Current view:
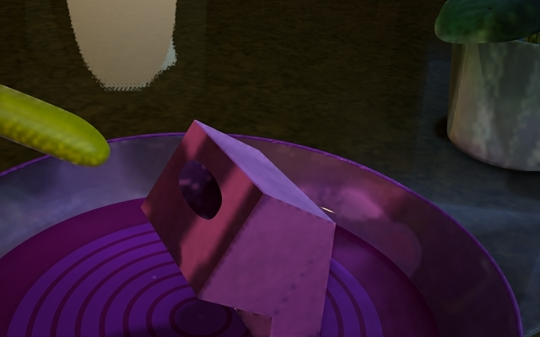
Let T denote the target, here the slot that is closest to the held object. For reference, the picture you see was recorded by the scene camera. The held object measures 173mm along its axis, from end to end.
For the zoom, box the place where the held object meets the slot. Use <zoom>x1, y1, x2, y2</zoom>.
<zoom>0, 0, 320, 320</zoom>
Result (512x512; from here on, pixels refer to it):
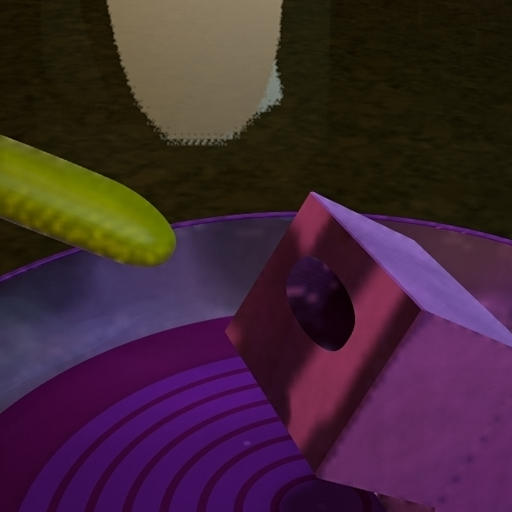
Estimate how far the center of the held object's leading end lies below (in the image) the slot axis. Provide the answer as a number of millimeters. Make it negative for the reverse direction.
-0.4
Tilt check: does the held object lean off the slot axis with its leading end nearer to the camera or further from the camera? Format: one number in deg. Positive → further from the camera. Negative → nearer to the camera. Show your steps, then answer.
If it were straight, the held object would be seen about 64° from end-on
It's seen about 64° from end-on
Its tail end leans 64 - 64 = 0°
Answer: 0
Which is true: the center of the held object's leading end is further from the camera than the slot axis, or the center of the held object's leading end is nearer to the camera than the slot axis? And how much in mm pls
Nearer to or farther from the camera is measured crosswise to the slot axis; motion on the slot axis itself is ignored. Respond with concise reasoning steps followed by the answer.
Leading end at (169, 240), slot at (318, 301)
Gap along the axis ≈ 26.8 mm
Pushed straight in, it lands at (298, 291)
Its miss has a component of 23.3 px further from the camera
Scale that way ≈ 3.13 px/mm
Offset = 23.3 / 3.13 = 7.4 mm
Answer: 7.4 mm further
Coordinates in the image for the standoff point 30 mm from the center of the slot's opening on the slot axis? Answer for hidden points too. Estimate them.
(171, 243)
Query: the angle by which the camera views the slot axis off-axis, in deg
56
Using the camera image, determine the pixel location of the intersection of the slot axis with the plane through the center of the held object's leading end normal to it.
(188, 250)
